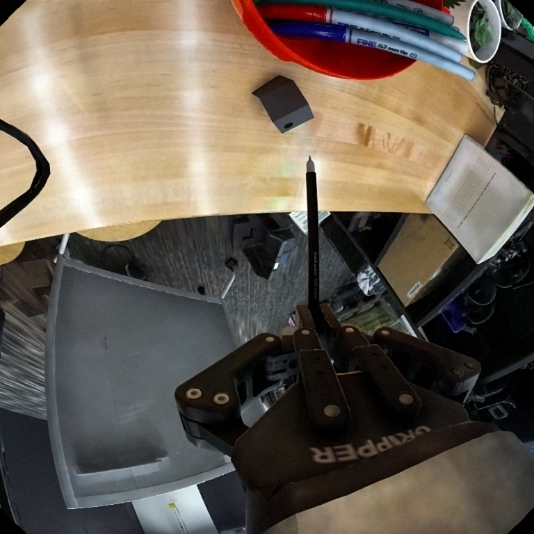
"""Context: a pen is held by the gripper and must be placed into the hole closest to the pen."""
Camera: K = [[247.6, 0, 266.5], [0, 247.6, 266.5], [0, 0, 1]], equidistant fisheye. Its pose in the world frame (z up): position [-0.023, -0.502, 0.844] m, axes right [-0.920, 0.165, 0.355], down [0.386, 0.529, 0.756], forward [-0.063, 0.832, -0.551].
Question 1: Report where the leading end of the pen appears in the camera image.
[309, 155]

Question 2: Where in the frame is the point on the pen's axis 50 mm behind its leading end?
[312, 221]

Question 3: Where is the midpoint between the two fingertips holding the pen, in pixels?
[311, 315]

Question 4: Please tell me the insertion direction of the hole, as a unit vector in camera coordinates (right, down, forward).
[-0.39, -0.92, 0.00]

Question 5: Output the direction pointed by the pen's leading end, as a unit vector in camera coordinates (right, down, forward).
[0.00, -1.00, 0.05]

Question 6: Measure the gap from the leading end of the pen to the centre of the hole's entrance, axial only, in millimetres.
31.7 mm

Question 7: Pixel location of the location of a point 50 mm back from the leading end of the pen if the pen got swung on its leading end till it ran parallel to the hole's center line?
[339, 217]

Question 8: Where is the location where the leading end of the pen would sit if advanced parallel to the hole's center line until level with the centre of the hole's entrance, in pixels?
[291, 121]

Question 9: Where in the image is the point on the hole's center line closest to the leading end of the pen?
[306, 158]

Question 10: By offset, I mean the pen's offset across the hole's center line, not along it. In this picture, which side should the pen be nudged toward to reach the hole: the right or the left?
It should be nudged toward the left.

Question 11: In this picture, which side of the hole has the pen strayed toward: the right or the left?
It has strayed toward the right.

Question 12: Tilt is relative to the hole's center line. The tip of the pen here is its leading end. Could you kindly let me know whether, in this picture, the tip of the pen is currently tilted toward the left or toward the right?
The tip is tilted toward the right.

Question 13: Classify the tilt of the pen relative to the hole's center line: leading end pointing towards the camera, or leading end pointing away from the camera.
away

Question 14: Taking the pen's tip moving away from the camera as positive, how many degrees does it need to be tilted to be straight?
-11°

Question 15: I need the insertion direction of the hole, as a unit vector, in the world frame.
[0.00, -0.55, -0.83]

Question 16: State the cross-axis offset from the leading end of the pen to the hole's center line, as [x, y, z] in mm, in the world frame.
[1.7, 4.3, -2.9]

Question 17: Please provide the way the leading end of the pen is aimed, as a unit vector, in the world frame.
[-0.39, -0.49, -0.78]

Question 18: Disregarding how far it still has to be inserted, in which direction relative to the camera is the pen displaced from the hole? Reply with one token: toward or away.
toward

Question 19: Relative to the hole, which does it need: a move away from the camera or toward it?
away
